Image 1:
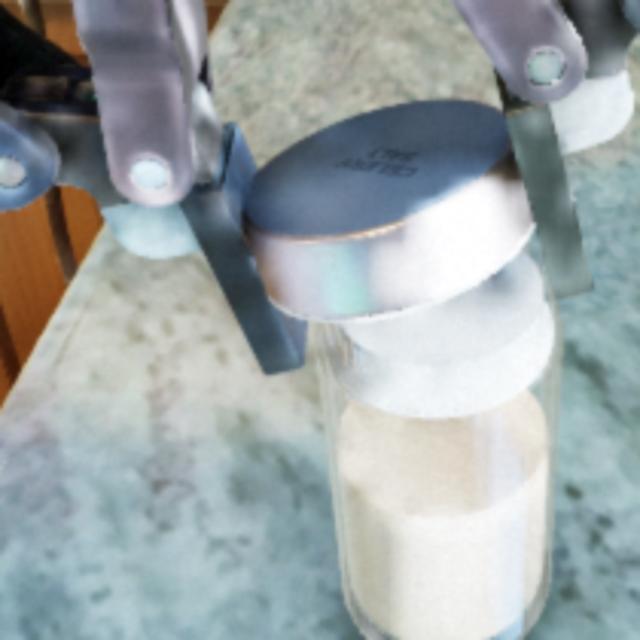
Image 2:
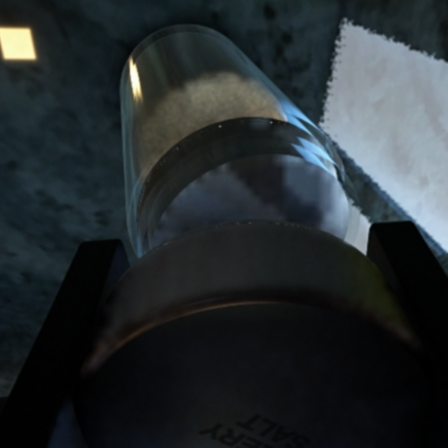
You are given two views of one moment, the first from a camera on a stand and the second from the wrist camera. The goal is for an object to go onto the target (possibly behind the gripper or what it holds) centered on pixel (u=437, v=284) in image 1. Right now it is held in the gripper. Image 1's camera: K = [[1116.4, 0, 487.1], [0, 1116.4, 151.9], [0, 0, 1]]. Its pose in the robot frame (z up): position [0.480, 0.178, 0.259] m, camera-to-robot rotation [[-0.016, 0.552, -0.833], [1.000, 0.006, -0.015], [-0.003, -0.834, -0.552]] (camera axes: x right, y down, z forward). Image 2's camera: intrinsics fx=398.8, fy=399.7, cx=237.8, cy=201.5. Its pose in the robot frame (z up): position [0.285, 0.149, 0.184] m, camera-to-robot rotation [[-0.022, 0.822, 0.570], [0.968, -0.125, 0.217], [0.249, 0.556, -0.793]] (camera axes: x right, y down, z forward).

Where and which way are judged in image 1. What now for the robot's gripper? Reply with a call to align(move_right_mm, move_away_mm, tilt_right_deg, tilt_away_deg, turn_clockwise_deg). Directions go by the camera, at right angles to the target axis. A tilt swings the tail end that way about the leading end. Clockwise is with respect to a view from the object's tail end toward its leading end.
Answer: align(5.8, 5.6, 13, -8, 0)
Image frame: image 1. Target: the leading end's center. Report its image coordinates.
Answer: [400, 239]
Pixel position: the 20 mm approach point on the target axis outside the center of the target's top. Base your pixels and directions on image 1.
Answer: [434, 189]
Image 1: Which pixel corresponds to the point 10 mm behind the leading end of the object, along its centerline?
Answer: [383, 186]
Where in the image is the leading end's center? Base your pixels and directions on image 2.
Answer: [249, 343]
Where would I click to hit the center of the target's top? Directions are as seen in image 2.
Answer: [257, 248]
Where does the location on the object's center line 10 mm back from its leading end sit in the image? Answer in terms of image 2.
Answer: [252, 402]
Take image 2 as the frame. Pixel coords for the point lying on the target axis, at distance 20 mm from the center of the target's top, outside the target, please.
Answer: [298, 342]
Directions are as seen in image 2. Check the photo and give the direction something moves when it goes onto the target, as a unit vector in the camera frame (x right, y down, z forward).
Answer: [-0.25, -0.56, 0.79]
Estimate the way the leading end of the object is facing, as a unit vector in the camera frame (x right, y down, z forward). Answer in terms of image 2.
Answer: [-0.02, -0.47, 0.88]
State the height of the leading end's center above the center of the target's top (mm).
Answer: 14.4
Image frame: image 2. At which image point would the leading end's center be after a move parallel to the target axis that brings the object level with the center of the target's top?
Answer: [228, 278]
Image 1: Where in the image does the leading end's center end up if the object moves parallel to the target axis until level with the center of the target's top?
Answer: [404, 307]
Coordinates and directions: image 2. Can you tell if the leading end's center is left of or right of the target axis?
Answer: left
